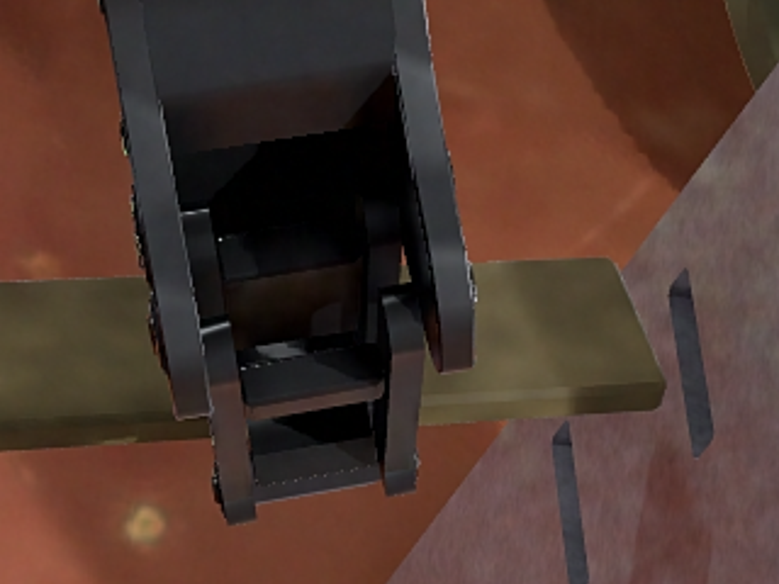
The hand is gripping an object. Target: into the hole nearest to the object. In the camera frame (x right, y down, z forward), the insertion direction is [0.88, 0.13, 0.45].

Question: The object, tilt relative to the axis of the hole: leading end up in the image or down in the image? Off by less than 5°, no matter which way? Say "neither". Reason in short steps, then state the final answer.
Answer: Leading end at [639, 332]
50 mm back along its center line: [201, 354]
If it were straight, that would be at [214, 268]
The difference has a component of 87.7 px down in the image
At about 9.36 px/mm, that's 87.7 / 9.36 = 9.4 mm
Its rear end leans asin(9.4 / 50) = 11° that way, so its leading end points up in the image
Answer: Up
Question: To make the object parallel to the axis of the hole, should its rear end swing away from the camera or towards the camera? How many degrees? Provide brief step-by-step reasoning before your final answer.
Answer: If it were straight, the object would be seen about 65° from end-on
It's seen about 70° from end-on
Its rear end leans 70 - 65 = 5° away from the camera, so its leading end points towards the camera
Answer: Towards, 5°
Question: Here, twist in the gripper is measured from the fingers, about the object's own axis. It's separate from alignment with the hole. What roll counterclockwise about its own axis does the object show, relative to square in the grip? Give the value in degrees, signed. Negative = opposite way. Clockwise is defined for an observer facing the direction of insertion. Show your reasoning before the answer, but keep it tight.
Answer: Across its leading end, its midline runs from [635, 346] to [642, 317]
Square in the fingers, that would run from [634, 342] to [644, 321]
So it's rolled about 15° counterclockwise
Answer: 15
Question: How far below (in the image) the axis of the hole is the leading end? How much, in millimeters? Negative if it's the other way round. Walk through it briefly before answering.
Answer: Leading end at [639, 332], hole at [690, 362]
Gap along the axis ≈ 8.6 mm
Pushed straight in, it lands at [706, 342]
Its miss has a component of 22.2 px up in the image
Scale that way ≈ 8.64 px/mm
Offset = 22.2 / 8.64 = 2.6 mm
Answer: -2.6
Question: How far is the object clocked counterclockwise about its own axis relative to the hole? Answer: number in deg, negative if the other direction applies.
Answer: 15
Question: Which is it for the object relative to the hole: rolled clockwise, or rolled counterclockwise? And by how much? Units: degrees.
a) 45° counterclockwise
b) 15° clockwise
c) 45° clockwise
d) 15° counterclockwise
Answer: d
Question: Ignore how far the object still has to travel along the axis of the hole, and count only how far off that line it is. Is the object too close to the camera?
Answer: Yes.
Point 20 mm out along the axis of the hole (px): [532, 339]
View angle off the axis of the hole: 64°
